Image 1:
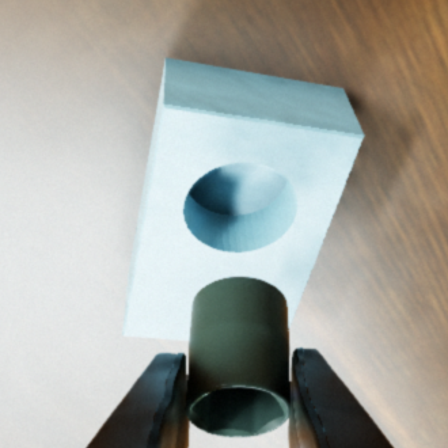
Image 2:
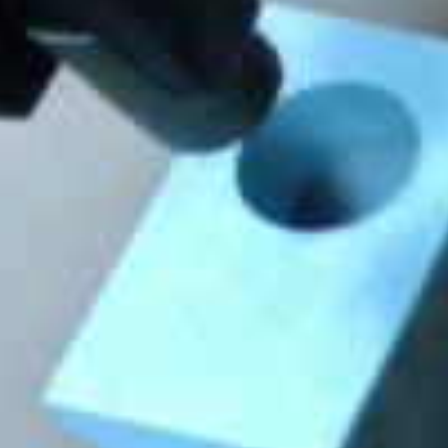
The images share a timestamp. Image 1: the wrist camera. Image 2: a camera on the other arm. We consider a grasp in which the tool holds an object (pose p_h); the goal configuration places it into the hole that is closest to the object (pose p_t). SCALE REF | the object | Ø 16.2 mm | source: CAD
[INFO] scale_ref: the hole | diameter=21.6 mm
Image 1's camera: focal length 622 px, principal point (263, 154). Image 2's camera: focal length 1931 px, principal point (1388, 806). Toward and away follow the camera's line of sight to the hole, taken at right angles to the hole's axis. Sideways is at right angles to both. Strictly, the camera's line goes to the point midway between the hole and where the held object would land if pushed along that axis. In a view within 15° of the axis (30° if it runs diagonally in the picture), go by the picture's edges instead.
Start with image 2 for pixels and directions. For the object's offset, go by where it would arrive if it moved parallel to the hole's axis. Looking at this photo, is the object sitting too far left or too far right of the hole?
It's sitting too far left.
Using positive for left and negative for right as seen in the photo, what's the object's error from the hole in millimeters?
+5.3 mm
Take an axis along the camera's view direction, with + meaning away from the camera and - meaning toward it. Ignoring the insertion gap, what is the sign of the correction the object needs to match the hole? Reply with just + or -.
+
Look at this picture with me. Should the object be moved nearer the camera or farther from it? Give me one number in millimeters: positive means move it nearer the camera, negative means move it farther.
-3.5 mm
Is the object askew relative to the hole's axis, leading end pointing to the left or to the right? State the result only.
Right
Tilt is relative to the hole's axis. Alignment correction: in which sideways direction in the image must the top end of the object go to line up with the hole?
Right
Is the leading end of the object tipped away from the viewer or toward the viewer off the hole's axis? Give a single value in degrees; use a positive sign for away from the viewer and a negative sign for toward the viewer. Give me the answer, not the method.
1
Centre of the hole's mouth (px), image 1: (241, 209)
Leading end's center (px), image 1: (239, 305)
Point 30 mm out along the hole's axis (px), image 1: (256, 338)
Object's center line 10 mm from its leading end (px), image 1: (239, 357)
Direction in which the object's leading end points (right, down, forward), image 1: [-0.02, -0.64, 0.77]
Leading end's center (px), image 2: (214, 92)
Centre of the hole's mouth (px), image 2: (328, 155)
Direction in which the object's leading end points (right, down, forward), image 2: [0.10, 0.26, 0.96]
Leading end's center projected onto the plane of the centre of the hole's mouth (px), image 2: (303, 198)
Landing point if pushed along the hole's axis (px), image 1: (232, 235)
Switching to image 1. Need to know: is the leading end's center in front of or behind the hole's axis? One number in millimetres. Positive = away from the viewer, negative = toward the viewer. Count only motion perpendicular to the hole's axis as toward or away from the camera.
6.0
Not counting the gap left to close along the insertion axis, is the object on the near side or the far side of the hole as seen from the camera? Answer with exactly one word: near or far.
far
